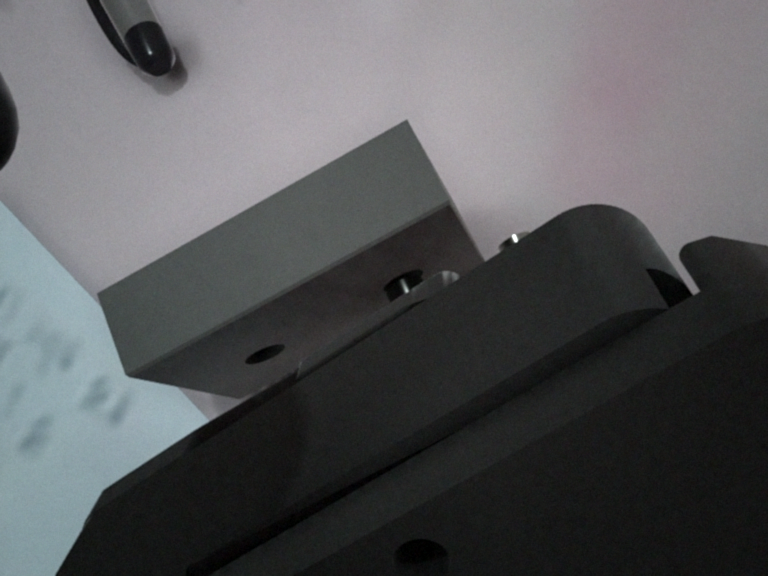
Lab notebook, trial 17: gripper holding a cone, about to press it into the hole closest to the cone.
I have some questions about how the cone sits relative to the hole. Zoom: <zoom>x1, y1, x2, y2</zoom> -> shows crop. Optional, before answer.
<zoom>330, 230, 430, 330</zoom>
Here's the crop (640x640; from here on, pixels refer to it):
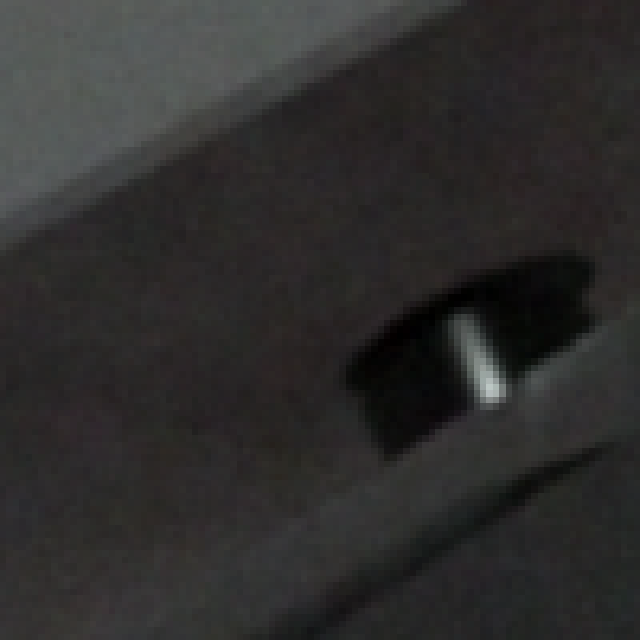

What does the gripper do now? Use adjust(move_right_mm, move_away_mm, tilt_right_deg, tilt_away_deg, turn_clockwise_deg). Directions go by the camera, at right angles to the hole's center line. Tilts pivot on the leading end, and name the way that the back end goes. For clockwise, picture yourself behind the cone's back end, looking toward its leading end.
adjust(0.3, -1.5, 0, 6, 0)
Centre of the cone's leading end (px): (473, 357)
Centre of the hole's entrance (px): (469, 326)
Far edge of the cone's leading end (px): (495, 402)
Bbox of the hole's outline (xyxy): [341, 252, 596, 398]
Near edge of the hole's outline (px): (450, 286)
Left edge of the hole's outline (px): (341, 388)
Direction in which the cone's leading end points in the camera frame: [-0.40, -0.82, 0.41]
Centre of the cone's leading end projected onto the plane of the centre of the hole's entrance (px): (466, 344)
